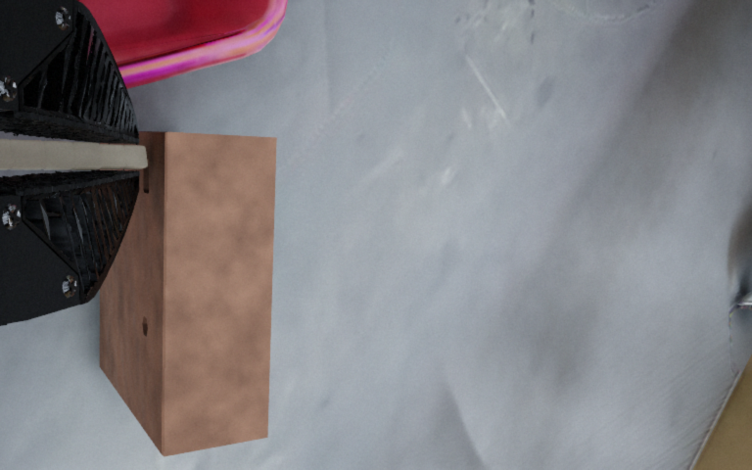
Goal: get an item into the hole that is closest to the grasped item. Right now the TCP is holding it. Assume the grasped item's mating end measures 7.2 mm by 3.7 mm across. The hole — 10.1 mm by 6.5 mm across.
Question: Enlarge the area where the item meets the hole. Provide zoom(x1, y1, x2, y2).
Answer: zoom(40, 70, 200, 230)
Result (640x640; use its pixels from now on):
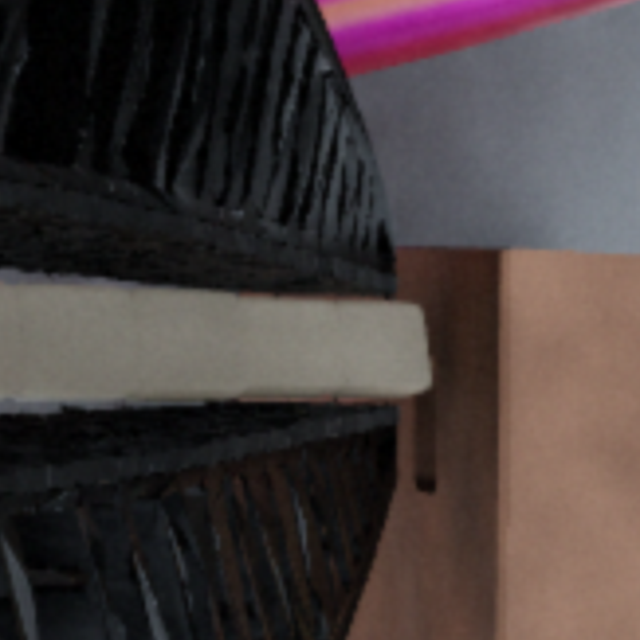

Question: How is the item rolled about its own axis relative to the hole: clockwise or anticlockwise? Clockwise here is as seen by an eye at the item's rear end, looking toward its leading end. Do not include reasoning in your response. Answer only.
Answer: Anticlockwise

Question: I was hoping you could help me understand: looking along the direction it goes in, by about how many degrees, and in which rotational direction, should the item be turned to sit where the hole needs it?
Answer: 14° clockwise

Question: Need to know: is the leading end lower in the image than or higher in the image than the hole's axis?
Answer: Higher

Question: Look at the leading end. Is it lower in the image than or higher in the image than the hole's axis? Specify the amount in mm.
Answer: 5.3 mm higher

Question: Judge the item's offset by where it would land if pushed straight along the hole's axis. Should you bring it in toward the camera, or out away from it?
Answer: Out away from it

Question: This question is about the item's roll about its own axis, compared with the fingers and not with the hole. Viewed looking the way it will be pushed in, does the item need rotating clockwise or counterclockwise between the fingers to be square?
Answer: clockwise

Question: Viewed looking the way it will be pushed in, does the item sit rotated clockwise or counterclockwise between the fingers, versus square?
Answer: counterclockwise

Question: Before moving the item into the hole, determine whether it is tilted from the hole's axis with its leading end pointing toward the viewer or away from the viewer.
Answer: Away

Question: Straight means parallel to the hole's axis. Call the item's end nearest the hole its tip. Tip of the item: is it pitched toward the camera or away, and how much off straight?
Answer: Away, 18°
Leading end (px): (417, 350)
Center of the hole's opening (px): (425, 423)
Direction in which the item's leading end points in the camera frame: [0.65, -0.06, 0.76]
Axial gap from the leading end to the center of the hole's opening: 1.3 mm
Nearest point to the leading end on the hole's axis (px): (407, 423)
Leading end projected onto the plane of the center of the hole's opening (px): (435, 351)
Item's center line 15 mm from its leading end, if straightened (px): (195, 343)
